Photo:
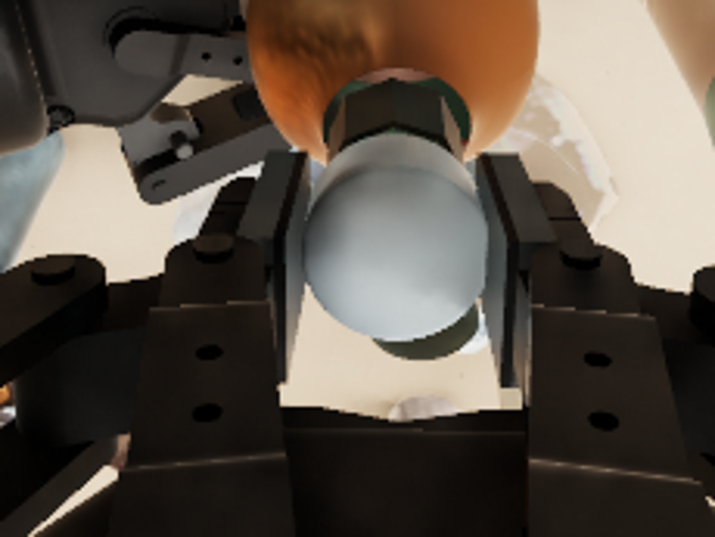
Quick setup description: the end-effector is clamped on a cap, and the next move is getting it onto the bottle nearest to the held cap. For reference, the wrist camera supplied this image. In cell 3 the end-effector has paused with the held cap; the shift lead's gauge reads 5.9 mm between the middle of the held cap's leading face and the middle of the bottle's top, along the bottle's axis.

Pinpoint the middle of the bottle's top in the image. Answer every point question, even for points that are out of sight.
[395, 177]
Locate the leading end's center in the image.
[394, 214]
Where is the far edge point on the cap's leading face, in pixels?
[397, 292]
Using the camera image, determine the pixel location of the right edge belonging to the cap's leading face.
[480, 211]
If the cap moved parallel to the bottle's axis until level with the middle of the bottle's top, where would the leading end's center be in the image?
[393, 192]
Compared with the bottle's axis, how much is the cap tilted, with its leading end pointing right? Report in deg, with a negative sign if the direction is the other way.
0
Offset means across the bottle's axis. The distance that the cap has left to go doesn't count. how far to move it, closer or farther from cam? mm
closer, 3 mm
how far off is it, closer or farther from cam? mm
farther, 3 mm
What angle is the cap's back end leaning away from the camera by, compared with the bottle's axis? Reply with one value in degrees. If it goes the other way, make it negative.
-19
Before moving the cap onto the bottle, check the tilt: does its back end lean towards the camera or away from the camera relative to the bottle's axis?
Towards
